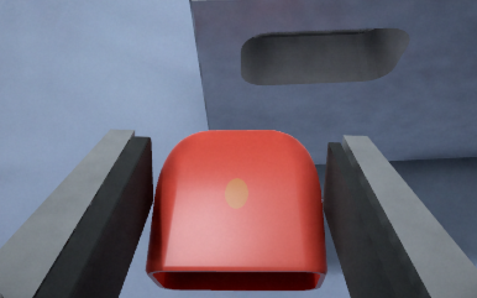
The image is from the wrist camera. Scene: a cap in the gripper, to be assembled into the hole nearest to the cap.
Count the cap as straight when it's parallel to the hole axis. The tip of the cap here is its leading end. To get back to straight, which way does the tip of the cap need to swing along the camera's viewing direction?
Toward the camera
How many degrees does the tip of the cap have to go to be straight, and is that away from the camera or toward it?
6.8°, toward the camera
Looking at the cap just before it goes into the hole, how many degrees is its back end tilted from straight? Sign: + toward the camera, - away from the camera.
+6.8°
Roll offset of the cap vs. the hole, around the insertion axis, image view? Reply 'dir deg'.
ccw 3.0
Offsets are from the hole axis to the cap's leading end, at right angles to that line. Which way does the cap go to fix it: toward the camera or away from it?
Away from the camera, 4.1 mm.
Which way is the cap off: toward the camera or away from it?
Toward the camera, 4.1 mm.
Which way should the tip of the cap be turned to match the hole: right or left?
Left
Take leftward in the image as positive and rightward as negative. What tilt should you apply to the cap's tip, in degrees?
3.0°
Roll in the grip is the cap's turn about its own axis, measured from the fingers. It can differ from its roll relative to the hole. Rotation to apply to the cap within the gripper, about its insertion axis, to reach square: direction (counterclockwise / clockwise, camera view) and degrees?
clockwise, 3.8°
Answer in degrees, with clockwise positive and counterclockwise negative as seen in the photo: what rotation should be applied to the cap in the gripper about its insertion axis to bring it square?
+3.8°
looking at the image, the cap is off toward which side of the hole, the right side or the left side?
the left side
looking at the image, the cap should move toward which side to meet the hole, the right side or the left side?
the right side
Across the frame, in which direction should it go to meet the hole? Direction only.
right
